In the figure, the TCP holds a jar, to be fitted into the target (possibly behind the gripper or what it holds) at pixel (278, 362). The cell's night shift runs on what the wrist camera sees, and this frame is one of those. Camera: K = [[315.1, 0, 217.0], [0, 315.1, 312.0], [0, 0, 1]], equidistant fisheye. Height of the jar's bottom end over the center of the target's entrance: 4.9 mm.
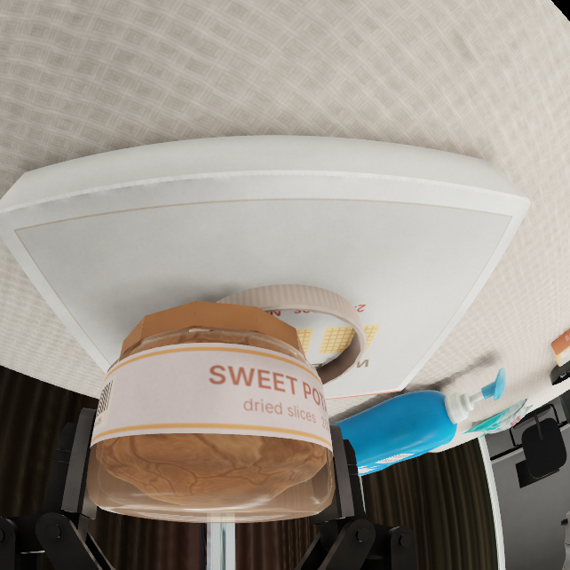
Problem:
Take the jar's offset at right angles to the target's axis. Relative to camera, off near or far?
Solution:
Near

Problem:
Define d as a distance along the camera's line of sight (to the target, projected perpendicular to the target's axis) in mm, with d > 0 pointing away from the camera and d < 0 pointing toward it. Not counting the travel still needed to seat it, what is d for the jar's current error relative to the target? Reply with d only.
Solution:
-12

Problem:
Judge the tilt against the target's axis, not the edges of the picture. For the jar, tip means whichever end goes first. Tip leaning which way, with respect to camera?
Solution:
Away from the camera.

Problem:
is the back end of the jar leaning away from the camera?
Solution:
no

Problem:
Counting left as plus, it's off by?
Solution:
28 mm

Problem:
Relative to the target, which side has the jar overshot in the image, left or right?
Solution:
Left

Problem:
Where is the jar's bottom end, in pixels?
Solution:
(213, 362)

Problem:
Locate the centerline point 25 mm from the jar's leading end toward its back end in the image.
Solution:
(212, 418)

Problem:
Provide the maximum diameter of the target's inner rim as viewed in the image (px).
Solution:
169

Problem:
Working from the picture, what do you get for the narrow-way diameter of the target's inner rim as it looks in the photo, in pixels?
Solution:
83

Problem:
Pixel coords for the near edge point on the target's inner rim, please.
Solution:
(284, 310)

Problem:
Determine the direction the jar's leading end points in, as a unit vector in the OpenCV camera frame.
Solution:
[0.01, -0.76, 0.65]

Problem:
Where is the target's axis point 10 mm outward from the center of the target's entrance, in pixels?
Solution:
(280, 382)

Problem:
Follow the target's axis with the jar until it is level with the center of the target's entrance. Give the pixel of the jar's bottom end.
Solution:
(213, 352)

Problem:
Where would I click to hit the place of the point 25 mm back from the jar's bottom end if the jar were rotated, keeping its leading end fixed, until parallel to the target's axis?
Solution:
(212, 419)

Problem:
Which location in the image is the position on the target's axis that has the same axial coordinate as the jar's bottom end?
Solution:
(279, 372)
